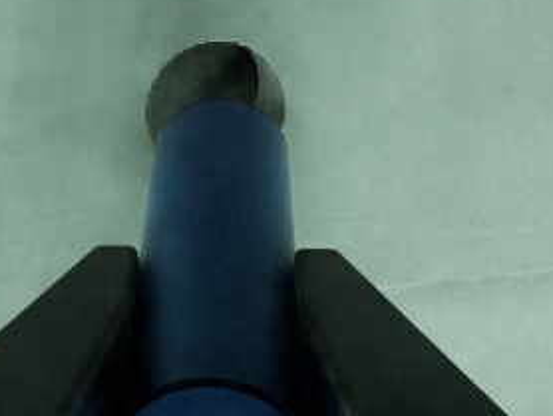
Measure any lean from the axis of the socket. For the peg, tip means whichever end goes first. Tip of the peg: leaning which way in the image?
Right
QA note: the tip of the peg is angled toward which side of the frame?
Right
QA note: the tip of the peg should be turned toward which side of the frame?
Left
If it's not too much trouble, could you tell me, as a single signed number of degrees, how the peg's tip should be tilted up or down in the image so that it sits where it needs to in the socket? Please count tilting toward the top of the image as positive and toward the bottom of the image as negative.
-13°
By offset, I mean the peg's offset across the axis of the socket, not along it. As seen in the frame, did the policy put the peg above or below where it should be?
Below
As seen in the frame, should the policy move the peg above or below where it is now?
Above
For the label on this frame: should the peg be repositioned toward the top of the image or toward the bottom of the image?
Top
